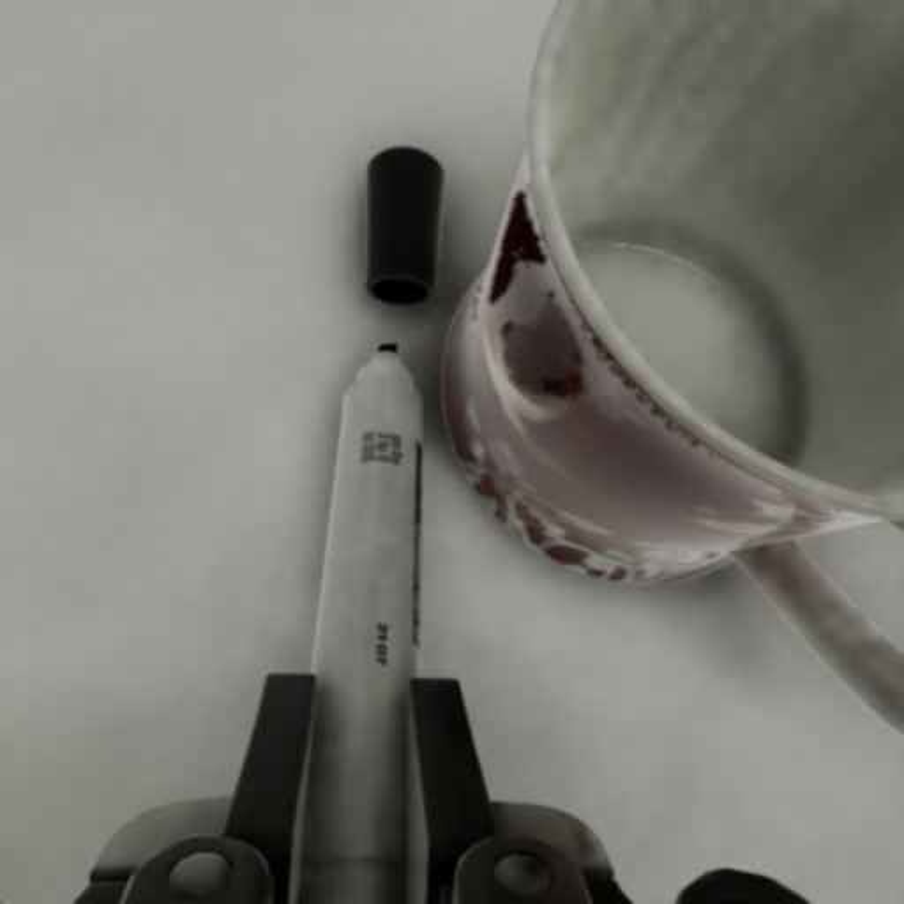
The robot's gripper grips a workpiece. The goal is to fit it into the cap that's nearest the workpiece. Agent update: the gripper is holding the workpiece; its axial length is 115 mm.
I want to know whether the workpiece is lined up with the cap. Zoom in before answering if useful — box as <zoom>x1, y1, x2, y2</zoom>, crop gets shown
<zoom>260, 210, 520, 470</zoom>
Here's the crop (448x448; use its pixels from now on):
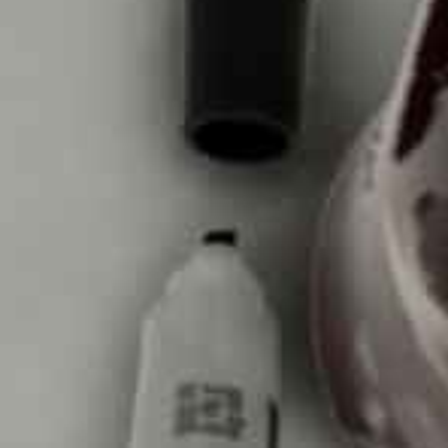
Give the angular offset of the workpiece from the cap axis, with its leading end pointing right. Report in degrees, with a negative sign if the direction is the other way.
0
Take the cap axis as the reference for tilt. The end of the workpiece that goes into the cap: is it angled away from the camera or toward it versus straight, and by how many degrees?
Away from the camera, 29°
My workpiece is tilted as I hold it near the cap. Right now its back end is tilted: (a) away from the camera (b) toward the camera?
b
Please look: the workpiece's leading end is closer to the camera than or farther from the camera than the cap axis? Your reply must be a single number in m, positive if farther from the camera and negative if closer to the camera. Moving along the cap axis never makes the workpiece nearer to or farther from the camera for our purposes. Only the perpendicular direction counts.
0.0002
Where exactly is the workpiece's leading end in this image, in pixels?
(222, 234)
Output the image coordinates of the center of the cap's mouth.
(241, 139)
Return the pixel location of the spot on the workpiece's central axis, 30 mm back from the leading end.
(213, 397)
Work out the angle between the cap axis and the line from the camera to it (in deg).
63°
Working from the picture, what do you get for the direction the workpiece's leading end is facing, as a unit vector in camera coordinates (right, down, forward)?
[-0.02, -0.73, 0.68]
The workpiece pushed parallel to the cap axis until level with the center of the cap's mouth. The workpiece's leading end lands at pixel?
(228, 139)
